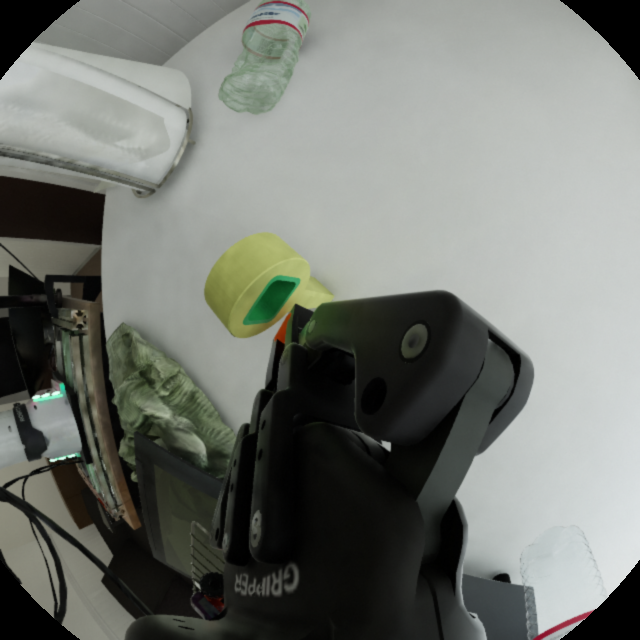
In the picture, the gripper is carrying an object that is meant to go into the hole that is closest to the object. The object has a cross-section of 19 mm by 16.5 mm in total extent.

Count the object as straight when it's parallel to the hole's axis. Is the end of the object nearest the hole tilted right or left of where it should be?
left

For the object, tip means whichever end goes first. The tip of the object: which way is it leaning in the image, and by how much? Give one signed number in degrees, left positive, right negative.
10°

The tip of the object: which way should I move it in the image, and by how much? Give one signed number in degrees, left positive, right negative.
-10°

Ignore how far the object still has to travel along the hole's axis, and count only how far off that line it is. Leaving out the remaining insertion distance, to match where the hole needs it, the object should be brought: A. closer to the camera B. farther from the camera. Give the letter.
A

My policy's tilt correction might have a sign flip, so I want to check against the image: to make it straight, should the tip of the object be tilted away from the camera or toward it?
The tip should be tilted away from the camera.
